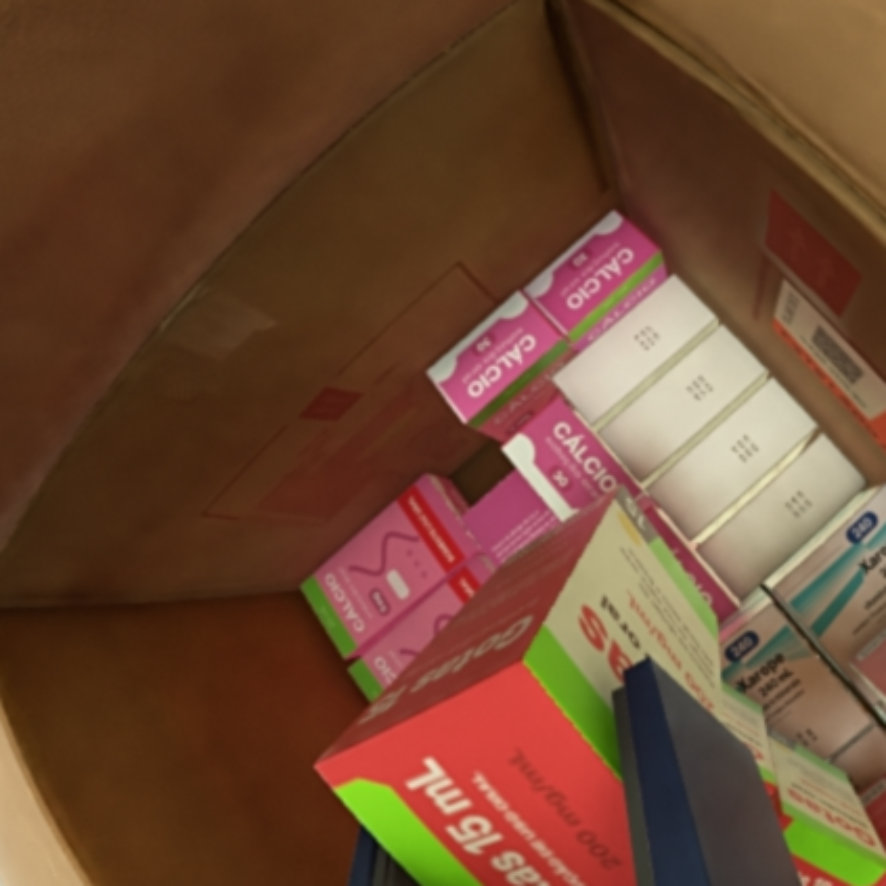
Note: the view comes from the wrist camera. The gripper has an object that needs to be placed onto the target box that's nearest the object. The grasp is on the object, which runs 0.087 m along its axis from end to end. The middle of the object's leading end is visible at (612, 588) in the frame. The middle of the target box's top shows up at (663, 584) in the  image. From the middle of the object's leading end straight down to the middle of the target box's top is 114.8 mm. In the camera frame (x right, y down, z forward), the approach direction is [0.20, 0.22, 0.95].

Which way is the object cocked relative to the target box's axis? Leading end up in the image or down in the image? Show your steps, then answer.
Leading end at (612, 588)
50 mm back along its center line: (573, 694)
If it were straight, that would be at (556, 606)
The difference has a component of 89.3 px down in the image
At about 6.06 px/mm, that's 89.3 / 6.06 = 14.7 mm
Its tail end leans asin(14.7 / 50) = 17° that way, so its leading end points up in the image
=> Up
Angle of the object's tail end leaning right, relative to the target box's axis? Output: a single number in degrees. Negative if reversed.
+2
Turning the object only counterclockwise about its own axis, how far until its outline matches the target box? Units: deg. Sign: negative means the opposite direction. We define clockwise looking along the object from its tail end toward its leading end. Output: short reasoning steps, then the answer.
Across its leading end, its midline runs from (563, 520) to (658, 652)
Matched to the target box, that would run from (555, 526) to (666, 646)
So it's rolled about 7° clockwise
=> +7
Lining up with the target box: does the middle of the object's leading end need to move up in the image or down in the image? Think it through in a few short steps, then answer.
Leading end at (612, 588), target box at (663, 584)
Gap along the axis ≈ 114.8 mm
Pushed straight on, it lands at (661, 571)
Its miss has a component of 13.4 px up in the image
Scale that way ≈ 2.43 px/mm
Offset = 13.4 / 2.43 = 5.5 mm
=> Down
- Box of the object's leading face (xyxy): [507, 481, 717, 683]
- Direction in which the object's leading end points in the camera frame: [0.15, -0.07, 0.99]
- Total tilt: 17°
